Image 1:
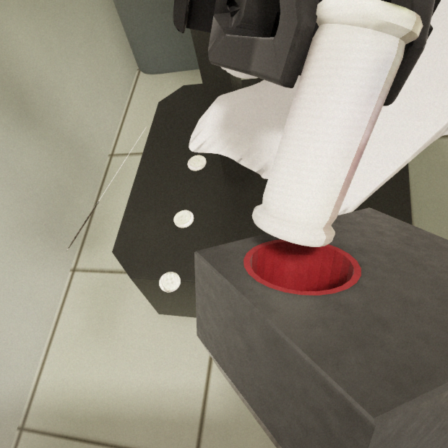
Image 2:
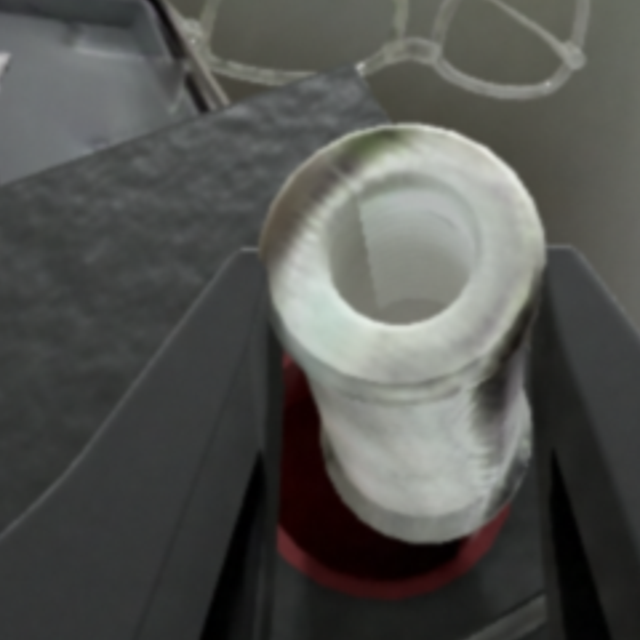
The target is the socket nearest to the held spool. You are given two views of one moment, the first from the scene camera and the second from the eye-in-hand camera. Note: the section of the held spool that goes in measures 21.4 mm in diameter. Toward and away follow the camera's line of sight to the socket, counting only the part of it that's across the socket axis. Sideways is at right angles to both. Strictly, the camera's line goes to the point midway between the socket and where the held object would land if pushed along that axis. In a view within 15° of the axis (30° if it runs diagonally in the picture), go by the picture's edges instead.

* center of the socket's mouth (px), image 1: (300, 263)
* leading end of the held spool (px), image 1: (290, 230)
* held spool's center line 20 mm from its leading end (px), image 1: (318, 154)
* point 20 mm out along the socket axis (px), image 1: (309, 193)
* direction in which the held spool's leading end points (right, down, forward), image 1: [-0.22, 0.87, 0.45]
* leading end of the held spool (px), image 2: (426, 434)
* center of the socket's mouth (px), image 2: (378, 449)
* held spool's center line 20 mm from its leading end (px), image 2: (415, 375)
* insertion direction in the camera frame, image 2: [-0.18, 0.62, 0.76]
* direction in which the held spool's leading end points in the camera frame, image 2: [0.08, 0.55, 0.83]
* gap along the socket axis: 9.2 mm
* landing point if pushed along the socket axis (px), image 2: (409, 465)
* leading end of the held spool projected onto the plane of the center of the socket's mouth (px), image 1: (286, 260)
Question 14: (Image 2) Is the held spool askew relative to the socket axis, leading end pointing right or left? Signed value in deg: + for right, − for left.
10
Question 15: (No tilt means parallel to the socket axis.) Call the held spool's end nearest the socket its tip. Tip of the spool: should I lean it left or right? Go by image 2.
Left.
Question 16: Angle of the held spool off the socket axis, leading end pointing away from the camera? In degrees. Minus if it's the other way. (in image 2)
12
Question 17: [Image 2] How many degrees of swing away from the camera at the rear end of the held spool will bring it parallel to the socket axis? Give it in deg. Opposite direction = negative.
12
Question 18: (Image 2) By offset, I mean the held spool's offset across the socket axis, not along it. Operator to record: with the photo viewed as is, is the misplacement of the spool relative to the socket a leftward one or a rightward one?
Rightward
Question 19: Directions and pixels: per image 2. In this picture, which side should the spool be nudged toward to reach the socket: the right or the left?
It should be nudged toward the left.
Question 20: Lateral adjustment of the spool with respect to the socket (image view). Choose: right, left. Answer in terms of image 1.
Right
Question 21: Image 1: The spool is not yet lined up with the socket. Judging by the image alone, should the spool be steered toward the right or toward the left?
Toward the right
